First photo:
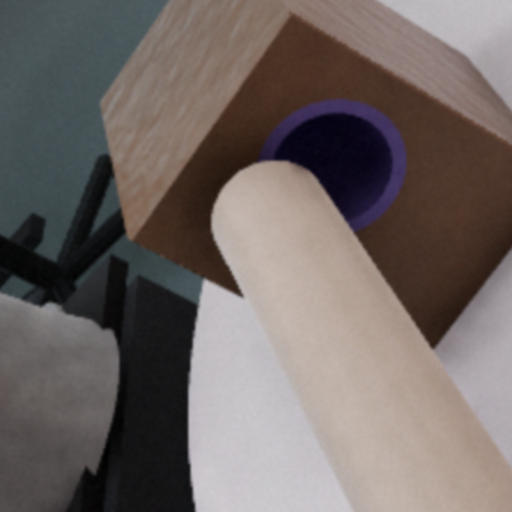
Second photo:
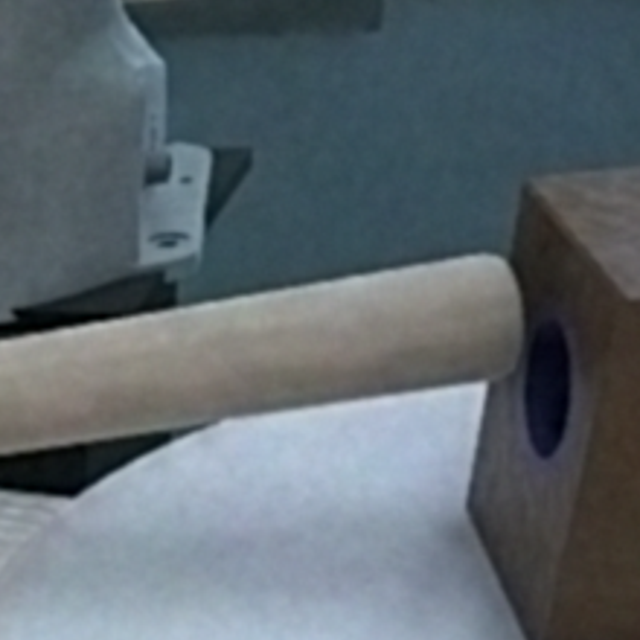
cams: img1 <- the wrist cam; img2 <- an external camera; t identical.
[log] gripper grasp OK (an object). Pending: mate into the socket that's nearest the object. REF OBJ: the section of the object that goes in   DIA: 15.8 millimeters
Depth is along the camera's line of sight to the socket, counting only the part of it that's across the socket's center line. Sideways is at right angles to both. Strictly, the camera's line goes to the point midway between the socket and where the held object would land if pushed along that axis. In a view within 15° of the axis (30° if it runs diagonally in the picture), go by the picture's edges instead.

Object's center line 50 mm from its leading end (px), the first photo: [402, 441]
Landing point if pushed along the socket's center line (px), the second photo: [537, 312]
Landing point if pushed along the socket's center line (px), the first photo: [260, 195]
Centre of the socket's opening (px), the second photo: [546, 389]
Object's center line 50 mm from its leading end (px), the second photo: [77, 384]
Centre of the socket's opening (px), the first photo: [331, 170]
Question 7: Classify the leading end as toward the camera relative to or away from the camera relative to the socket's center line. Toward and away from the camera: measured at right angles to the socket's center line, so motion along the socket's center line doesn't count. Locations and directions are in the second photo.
Away
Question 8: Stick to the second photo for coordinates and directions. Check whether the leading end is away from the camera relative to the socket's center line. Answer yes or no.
Yes
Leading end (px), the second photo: [507, 314]
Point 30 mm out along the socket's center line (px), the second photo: [267, 403]
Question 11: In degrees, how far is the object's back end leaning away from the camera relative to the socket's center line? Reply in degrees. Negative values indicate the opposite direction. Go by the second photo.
1.1
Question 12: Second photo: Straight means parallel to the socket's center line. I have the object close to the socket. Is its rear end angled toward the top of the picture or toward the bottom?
Bottom
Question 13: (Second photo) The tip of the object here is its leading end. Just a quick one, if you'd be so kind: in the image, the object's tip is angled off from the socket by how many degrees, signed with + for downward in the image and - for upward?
-6.2°
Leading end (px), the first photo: [264, 206]
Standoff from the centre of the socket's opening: 3 mm
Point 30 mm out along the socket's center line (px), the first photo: [389, 284]
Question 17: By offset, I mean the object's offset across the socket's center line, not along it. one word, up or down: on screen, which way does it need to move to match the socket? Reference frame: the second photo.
down
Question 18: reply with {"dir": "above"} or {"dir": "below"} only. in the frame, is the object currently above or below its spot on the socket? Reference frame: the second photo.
{"dir": "above"}
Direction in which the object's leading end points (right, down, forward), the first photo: [-0.29, -0.38, 0.88]
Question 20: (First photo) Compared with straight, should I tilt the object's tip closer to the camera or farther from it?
Farther from the camera.
